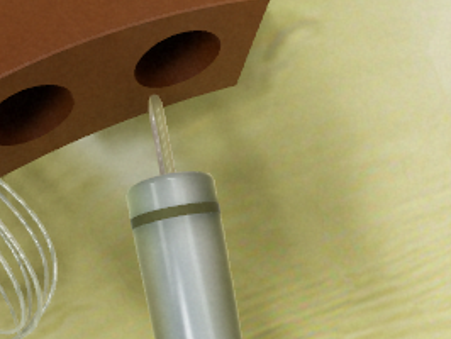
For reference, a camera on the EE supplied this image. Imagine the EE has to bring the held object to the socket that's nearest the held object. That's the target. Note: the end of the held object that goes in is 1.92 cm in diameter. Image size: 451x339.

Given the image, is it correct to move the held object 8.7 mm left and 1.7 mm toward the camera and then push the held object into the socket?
Not yet. That move goes the wrong way. Swing the held object's back end 15° right and 4° toward the camera, pivoting on its leading end. Move the held object 8.7 mm right and 1.7 mm toward the camera. Then slide it straight in.
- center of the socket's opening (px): [178, 60]
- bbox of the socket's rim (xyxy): [134, 30, 220, 87]
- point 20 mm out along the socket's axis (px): [216, 130]
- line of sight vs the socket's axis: 58°
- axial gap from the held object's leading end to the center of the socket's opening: 4.9 mm
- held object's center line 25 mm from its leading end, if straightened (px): [199, 189]
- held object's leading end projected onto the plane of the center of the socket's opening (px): [144, 81]
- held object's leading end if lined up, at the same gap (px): [187, 76]
